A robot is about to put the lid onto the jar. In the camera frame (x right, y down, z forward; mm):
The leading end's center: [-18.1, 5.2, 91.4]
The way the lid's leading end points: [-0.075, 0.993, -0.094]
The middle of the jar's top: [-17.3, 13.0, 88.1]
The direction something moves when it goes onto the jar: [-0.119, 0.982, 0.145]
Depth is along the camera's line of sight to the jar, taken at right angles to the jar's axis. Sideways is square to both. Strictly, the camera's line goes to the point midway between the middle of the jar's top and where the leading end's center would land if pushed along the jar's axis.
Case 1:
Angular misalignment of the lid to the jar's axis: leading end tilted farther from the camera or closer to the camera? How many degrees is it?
14° closer

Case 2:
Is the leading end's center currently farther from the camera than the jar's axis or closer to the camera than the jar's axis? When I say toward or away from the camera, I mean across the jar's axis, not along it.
Farther

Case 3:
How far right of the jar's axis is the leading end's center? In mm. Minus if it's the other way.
-1

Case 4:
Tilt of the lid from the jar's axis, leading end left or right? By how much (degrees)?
0°
